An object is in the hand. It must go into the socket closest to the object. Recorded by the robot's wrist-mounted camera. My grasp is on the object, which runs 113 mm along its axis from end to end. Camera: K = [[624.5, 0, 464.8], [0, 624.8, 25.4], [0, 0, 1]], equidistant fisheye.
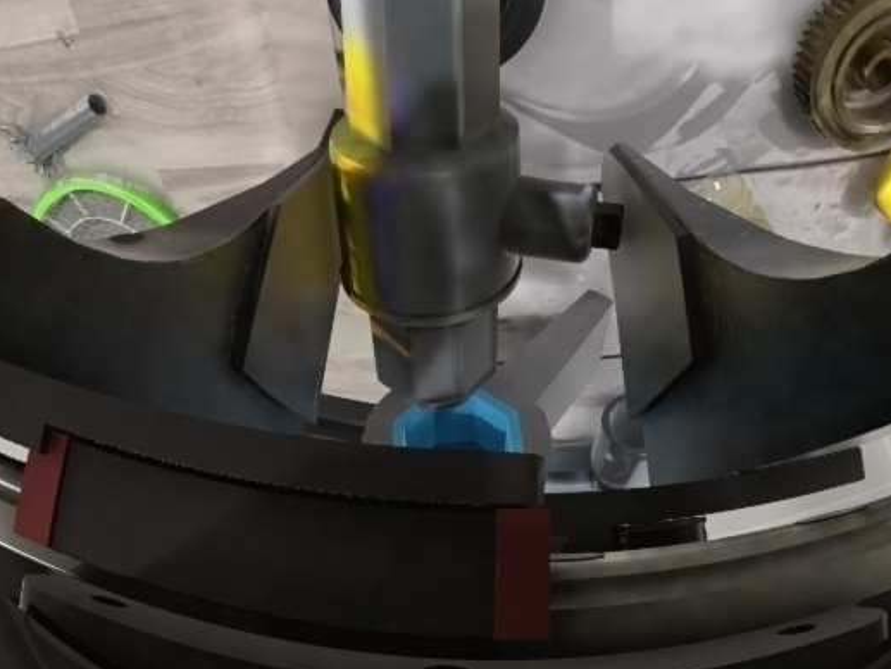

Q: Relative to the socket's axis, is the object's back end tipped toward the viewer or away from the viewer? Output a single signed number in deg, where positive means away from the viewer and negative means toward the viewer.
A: 9

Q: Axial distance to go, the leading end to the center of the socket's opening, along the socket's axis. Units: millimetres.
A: 27.1 mm

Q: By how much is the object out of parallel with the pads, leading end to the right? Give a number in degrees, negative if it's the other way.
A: 1

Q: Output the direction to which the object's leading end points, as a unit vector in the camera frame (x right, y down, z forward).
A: [0.01, 0.97, 0.23]

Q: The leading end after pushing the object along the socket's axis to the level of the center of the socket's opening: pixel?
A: (439, 431)

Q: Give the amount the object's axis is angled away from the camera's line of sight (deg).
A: 44 degrees

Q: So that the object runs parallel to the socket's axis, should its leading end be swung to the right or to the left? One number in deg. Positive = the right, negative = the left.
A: -1

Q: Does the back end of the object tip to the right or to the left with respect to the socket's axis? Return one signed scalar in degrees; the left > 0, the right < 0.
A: 1

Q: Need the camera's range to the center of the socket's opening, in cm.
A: 19.5 cm

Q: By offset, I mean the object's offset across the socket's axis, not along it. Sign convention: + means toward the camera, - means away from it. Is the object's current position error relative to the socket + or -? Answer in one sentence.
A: The error is -.

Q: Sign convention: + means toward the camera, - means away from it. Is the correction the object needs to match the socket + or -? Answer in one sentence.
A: The correction is +.

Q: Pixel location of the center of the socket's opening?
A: (457, 439)
